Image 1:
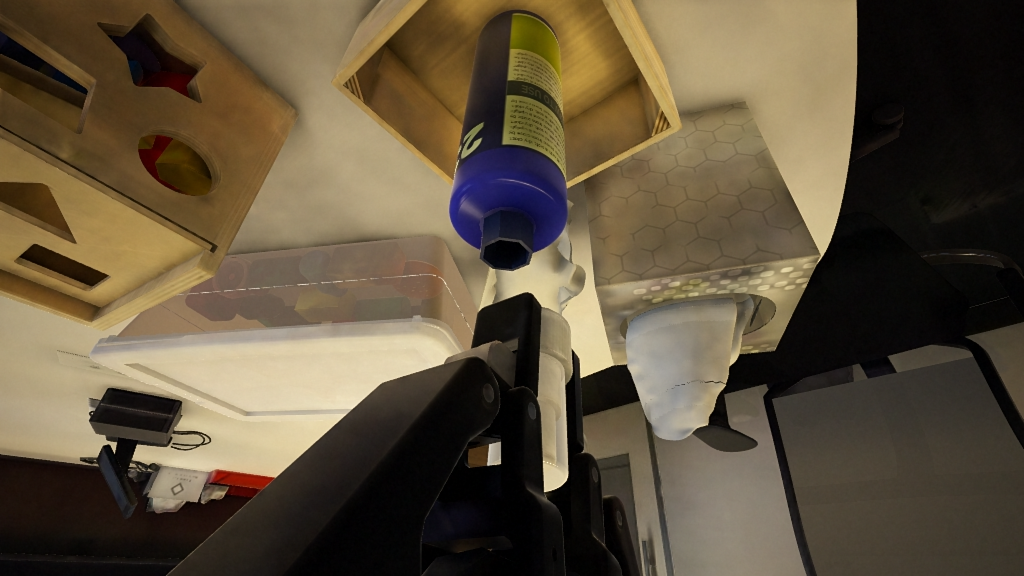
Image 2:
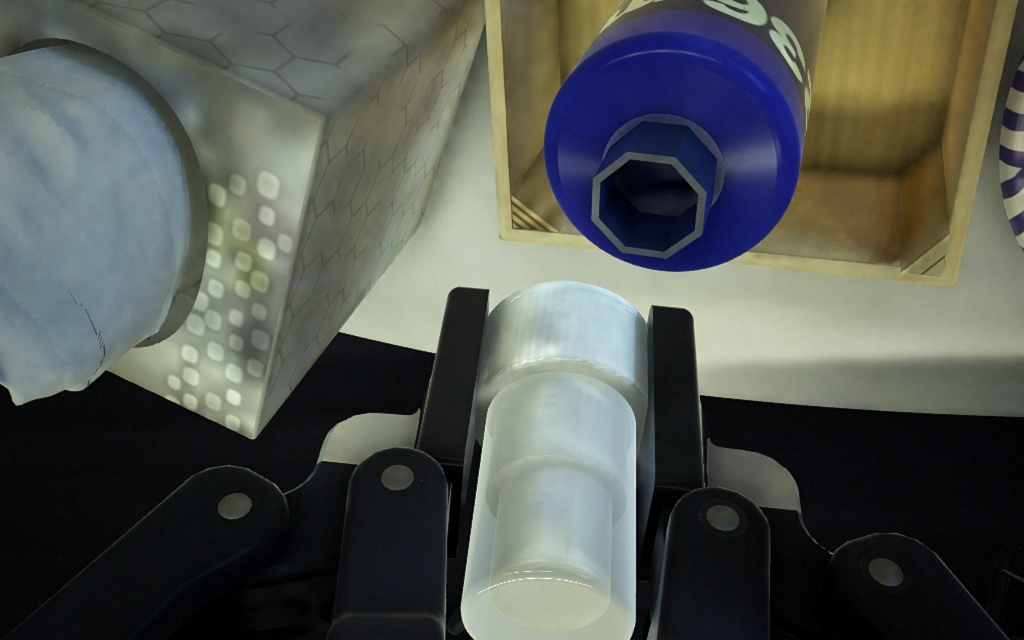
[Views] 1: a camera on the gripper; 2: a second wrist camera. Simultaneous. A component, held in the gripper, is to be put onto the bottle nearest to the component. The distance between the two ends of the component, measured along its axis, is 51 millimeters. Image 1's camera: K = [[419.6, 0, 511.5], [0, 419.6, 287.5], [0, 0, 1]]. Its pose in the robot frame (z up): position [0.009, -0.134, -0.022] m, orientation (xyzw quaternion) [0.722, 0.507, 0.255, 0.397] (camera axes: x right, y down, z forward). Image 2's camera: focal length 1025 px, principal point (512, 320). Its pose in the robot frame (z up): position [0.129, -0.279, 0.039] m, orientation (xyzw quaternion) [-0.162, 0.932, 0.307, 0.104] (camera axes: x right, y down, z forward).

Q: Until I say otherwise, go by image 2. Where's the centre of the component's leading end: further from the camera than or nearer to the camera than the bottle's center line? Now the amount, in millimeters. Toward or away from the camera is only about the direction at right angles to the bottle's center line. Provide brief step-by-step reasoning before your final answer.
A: Image 2: leading end at (566, 347), bottle at (647, 206)
Image 1: leading end at (531, 332), bottle at (506, 255)
Let g be the gap along the axis, d the offset away from image 2's camera, and s the offset to the right in image 2
s ≈ -3.0 mm
In image 2 it looks 25.6 mm out along the axis: 0.48 g + 0.88 d + 0.01 s = 25.6
In image 1 it looks 27.0 mm out along the axis: 0.79 g - 0.22 d - 0.58 s = 27.0
Solving: g = 34.8 mm, d = 10.1 mm
Answer: 10.1 mm further
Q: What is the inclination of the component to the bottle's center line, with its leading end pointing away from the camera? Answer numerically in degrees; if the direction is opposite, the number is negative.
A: -3
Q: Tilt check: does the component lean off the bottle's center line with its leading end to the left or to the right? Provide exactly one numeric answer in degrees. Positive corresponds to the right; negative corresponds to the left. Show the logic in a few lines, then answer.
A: Leading end at (566, 347)
50 mm back along its center line: (547, 618)
If it were straight, that would be at (463, 575)
The difference has a component of 94.7 px to the right
At about 8.13 px/mm, that's 94.7 / 8.13 = 11.6 mm
Its tail end leans asin(11.6 / 50) = 13° that way, so its leading end points to the left
Answer: -13
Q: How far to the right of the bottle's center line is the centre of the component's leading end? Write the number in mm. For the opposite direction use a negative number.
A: -3.0
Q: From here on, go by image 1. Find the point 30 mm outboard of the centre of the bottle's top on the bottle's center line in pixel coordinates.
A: (502, 320)
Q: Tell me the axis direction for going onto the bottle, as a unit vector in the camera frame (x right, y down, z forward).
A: [0.03, -0.83, 0.56]
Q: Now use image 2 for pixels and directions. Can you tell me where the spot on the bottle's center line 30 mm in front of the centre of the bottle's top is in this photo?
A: (611, 291)
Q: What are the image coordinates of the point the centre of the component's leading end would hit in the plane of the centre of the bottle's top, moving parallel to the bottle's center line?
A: (612, 243)
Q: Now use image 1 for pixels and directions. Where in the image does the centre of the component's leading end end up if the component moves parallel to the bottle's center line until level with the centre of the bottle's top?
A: (532, 255)
